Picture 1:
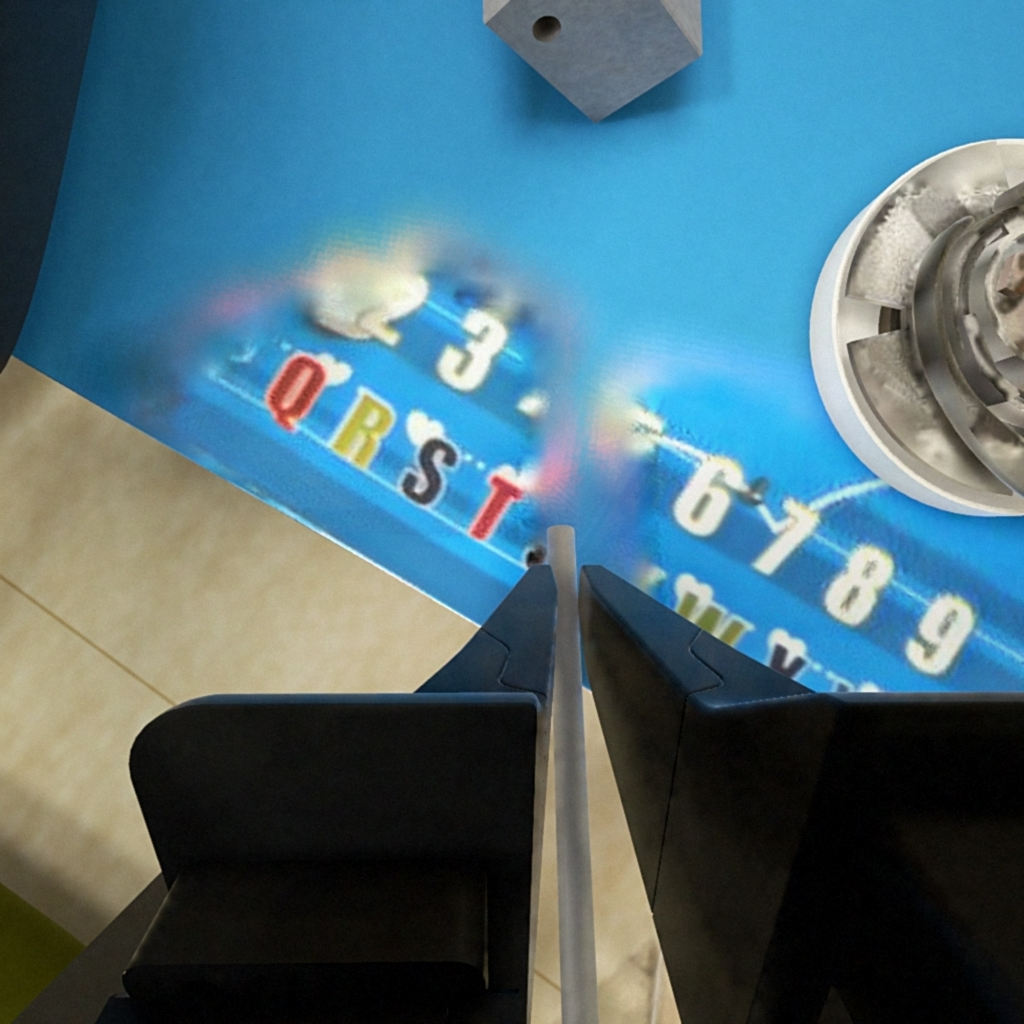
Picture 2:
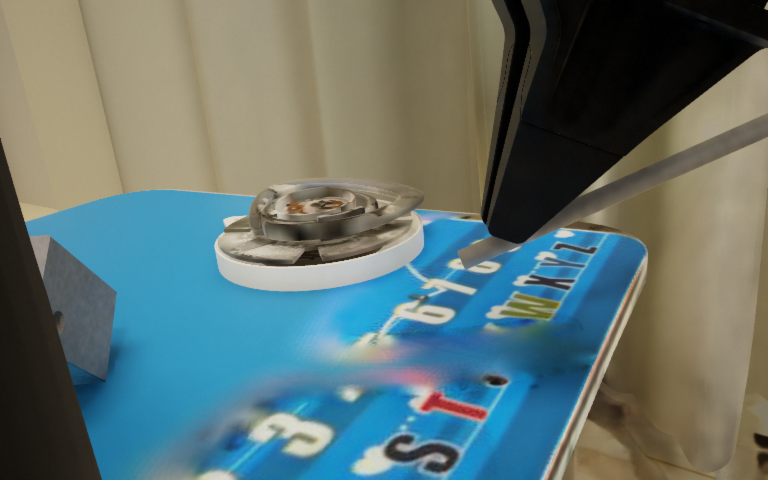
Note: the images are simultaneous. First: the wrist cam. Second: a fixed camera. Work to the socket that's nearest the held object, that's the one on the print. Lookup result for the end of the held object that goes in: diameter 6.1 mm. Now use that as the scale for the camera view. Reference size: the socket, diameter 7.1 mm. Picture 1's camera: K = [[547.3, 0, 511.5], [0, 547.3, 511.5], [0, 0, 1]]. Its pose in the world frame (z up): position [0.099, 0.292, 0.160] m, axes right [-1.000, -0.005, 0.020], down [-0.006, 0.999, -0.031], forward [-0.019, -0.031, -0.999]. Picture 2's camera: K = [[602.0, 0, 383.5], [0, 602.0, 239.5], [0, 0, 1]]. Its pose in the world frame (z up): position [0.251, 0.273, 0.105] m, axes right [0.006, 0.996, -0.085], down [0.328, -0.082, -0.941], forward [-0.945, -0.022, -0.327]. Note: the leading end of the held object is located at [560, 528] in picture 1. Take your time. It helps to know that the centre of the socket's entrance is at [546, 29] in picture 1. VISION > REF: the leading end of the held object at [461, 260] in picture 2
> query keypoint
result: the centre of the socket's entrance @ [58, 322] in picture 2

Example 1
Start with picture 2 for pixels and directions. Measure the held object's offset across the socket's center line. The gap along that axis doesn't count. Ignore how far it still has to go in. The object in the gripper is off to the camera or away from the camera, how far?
To the camera, 4.0 mm.
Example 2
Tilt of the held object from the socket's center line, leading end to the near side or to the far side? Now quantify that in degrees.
Far side, 10°
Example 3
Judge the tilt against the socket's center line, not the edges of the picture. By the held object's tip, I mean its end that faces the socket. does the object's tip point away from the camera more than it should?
yes
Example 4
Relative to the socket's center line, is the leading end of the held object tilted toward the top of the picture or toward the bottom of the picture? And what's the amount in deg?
Down, 19°
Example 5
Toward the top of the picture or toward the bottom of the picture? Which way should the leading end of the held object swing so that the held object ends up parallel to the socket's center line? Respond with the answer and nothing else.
Up
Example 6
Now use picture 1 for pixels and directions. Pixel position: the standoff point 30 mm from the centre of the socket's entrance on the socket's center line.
[550, 150]
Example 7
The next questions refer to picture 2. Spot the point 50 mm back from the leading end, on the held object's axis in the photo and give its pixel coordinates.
[622, 188]
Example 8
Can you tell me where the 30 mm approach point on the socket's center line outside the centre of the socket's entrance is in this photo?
[158, 313]
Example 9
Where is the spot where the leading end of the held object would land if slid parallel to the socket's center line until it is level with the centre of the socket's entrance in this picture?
[49, 298]
